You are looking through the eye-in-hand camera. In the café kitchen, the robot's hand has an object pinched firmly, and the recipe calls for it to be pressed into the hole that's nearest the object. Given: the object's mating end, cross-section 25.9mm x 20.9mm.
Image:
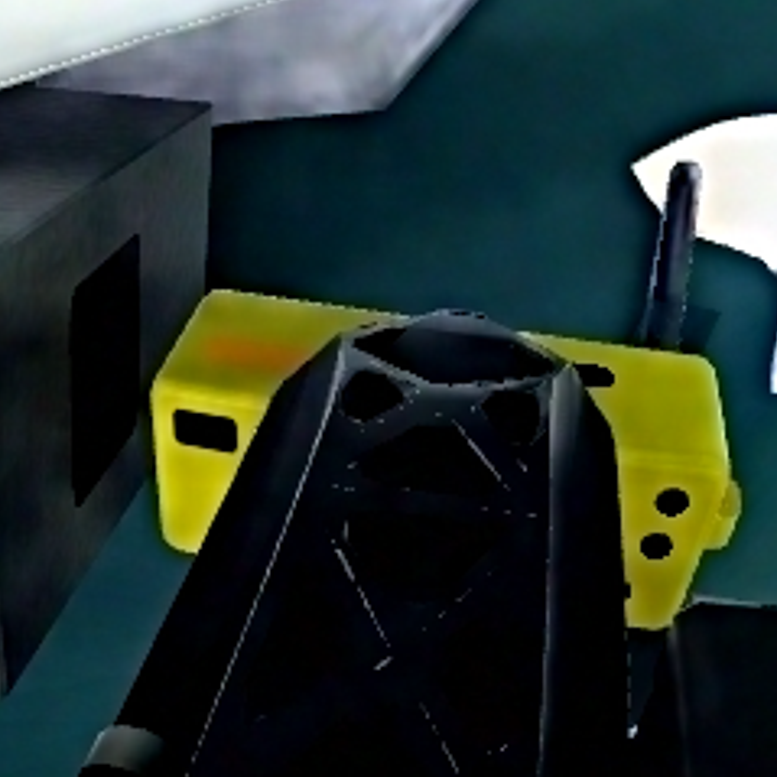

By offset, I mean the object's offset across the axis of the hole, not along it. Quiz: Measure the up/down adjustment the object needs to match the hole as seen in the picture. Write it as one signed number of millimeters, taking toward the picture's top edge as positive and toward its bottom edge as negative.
+4.4 mm

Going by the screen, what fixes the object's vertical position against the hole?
Bring it higher

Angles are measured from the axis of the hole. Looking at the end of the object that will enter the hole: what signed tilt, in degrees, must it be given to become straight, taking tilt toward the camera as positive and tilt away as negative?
2.4°

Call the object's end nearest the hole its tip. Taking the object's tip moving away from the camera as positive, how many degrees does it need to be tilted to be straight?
-2.4°
